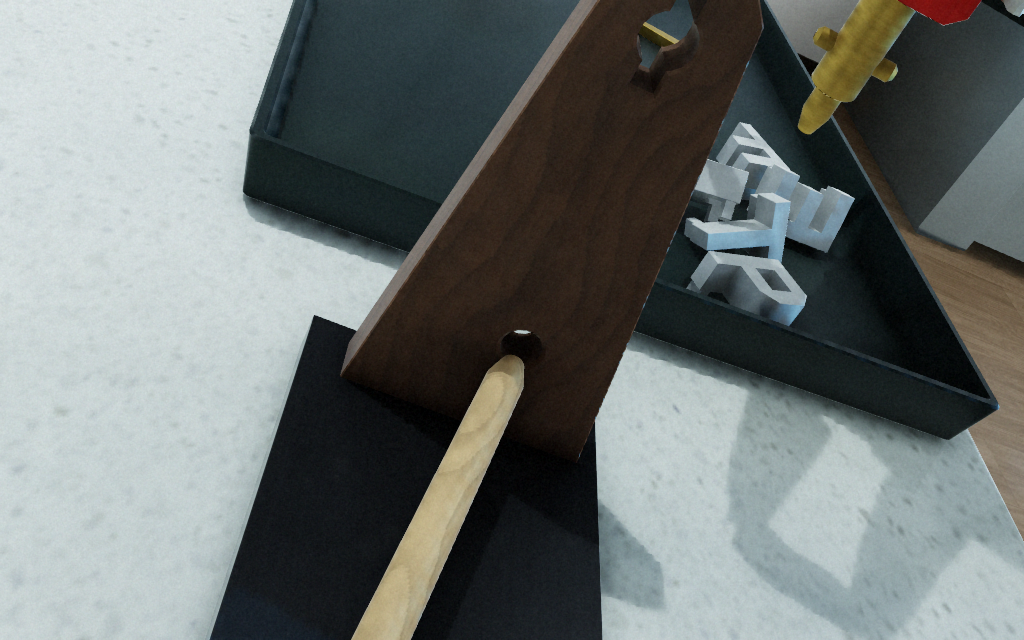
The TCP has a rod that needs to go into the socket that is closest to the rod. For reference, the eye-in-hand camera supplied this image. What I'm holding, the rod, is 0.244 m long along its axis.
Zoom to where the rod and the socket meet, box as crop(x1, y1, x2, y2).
crop(460, 310, 610, 460)
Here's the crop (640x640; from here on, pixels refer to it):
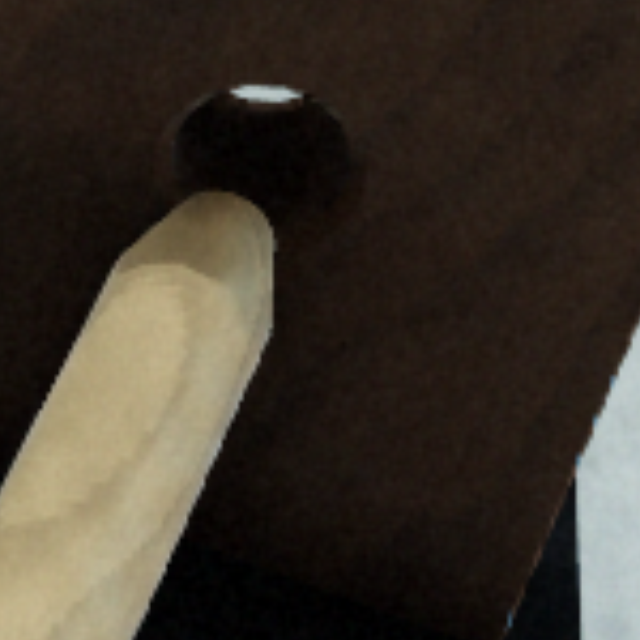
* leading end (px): [223, 234]
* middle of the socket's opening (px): [261, 167]
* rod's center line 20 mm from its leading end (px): [104, 484]
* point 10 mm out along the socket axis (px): [254, 300]
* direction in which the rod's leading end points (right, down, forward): [0.27, -0.52, 0.81]
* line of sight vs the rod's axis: 38.0°
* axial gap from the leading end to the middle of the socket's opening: 2.0 mm
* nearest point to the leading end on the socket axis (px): [260, 193]
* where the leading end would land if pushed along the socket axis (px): [225, 208]
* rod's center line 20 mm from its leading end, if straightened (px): [205, 516]

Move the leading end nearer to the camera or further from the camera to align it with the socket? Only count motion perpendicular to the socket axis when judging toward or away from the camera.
nearer

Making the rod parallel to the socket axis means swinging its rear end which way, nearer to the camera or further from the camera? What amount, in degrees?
3.2° further

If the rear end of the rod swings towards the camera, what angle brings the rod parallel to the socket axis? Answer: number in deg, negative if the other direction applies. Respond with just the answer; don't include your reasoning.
-3.2

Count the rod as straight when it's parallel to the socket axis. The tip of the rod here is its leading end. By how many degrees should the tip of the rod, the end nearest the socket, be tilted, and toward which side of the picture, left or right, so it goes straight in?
13.2° to the left

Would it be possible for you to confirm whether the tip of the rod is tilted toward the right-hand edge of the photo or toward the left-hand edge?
It is tilted toward the right-hand edge.

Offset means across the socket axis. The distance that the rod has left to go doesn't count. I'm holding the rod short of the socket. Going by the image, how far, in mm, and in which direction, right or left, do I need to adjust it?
1.6 mm, right

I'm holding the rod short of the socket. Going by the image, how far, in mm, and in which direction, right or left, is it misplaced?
1.6 mm, left
